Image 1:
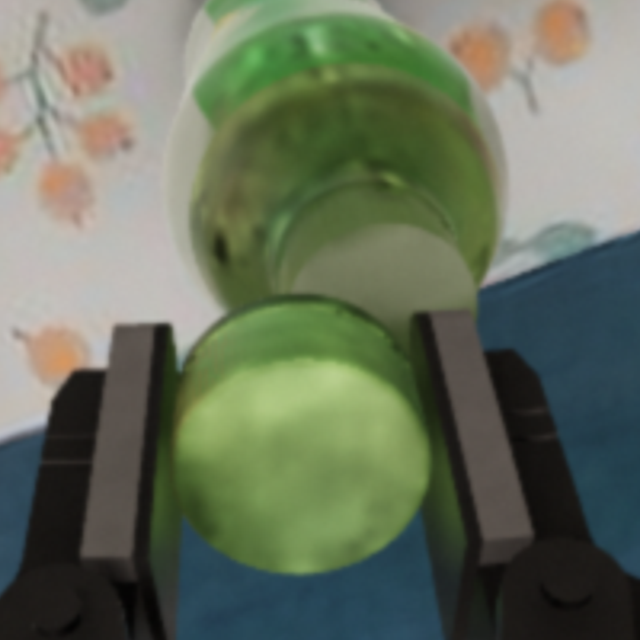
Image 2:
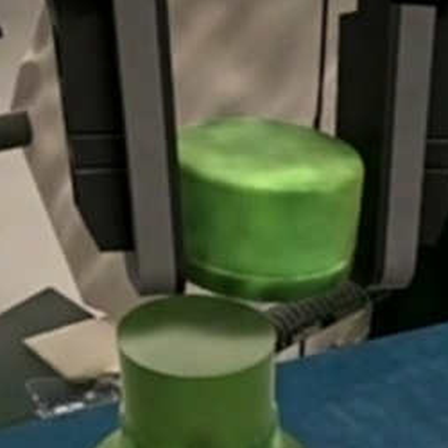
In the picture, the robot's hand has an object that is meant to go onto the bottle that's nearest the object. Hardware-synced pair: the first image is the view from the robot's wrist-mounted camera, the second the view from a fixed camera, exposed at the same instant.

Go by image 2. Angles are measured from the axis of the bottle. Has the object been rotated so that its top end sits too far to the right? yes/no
yes

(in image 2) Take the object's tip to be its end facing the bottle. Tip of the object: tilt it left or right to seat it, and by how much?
Right by 2°

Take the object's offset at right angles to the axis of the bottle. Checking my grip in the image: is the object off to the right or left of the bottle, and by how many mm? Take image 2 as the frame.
Right, 10.2 mm

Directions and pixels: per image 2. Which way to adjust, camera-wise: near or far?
Near.
